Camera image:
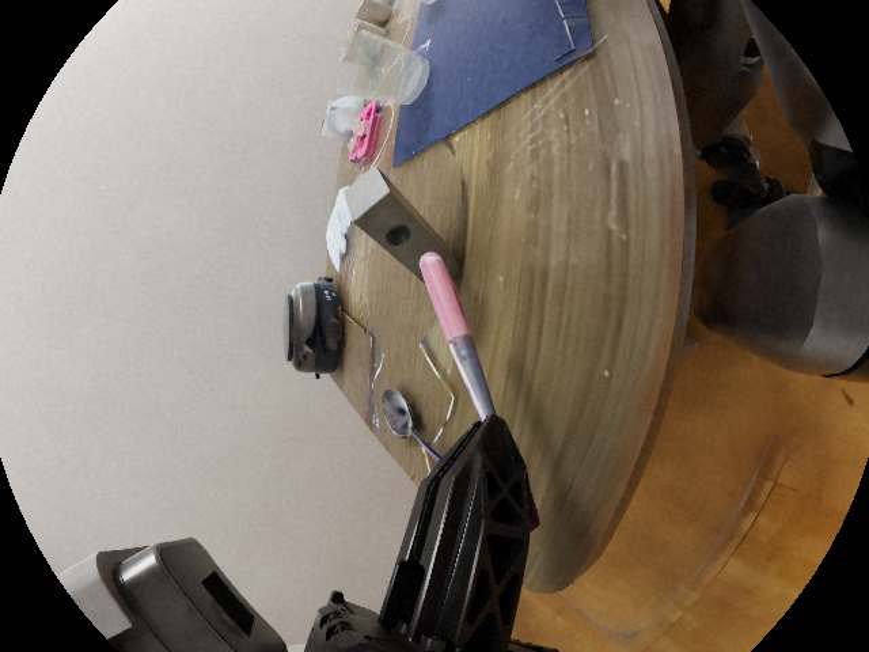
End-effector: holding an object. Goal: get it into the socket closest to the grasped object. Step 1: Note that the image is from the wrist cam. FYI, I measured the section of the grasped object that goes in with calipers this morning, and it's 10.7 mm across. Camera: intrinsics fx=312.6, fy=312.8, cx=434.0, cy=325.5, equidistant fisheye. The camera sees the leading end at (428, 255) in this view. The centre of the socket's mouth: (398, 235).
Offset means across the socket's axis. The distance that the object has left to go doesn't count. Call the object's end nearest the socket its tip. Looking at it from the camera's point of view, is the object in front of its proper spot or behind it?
front

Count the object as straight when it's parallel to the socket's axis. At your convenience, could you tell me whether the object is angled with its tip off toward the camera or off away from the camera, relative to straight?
Toward

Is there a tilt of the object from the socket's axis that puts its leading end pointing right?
yes

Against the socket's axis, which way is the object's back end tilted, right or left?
left
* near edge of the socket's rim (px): (393, 226)
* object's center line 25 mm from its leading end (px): (445, 300)
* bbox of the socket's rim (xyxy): [385, 224, 410, 245]
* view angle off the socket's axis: 38.6 degrees
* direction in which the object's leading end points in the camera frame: [-0.29, -0.85, 0.43]
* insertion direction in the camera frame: [-0.35, -0.76, 0.55]
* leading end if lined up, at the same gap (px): (417, 275)
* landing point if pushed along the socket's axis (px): (406, 217)
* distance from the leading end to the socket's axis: 1.2 cm
